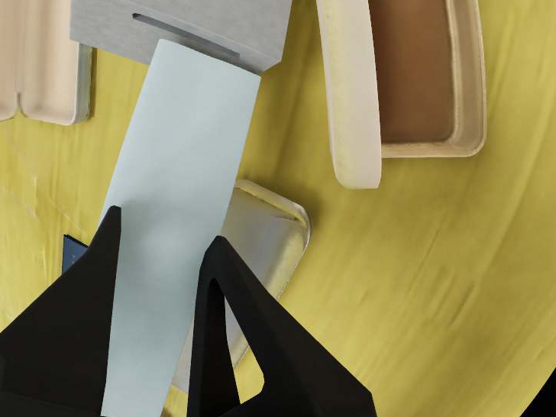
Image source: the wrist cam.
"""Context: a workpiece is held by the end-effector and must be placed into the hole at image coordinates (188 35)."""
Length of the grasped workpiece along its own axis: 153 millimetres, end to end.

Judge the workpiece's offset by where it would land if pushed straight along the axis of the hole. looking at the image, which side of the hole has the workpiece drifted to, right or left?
right
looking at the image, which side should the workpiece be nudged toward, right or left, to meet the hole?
left
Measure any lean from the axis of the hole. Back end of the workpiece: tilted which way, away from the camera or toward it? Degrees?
Away from the camera, 4°
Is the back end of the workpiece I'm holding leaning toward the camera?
No.
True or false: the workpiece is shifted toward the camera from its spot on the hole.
False
